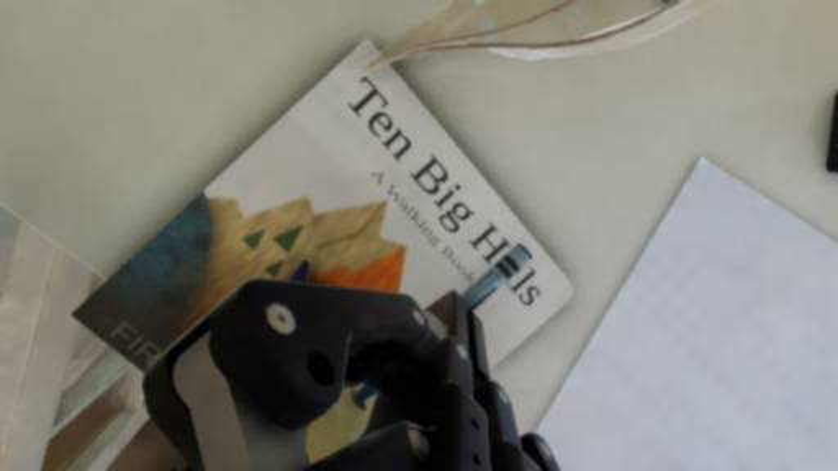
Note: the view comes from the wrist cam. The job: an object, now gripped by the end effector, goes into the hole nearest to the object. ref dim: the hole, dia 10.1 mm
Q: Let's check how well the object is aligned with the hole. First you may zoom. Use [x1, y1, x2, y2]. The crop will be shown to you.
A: [280, 301, 450, 471]
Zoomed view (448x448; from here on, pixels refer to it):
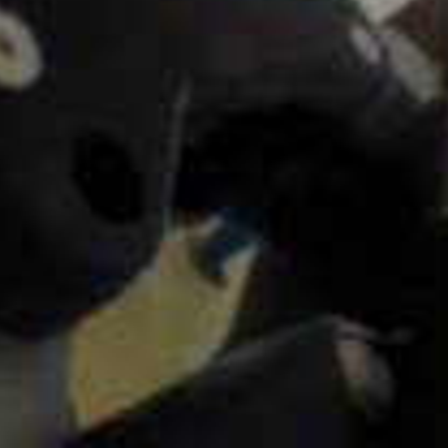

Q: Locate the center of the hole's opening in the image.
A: (205, 259)

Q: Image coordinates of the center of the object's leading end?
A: (200, 263)

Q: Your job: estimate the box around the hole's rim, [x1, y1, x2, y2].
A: [183, 232, 226, 288]

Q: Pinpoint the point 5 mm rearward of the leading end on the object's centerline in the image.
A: (225, 241)

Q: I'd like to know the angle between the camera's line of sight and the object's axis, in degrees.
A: 70

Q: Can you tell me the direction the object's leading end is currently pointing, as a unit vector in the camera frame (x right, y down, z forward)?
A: [-0.75, 0.66, -0.02]

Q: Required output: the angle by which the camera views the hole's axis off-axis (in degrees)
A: 68

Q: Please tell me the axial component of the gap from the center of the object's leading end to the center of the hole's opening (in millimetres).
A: 2

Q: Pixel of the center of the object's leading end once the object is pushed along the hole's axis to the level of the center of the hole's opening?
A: (192, 269)

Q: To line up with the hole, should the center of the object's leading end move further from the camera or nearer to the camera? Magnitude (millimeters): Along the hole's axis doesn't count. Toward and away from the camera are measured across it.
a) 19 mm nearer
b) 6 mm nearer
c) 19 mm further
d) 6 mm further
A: d

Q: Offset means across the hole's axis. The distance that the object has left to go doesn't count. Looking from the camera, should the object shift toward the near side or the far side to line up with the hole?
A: Far side
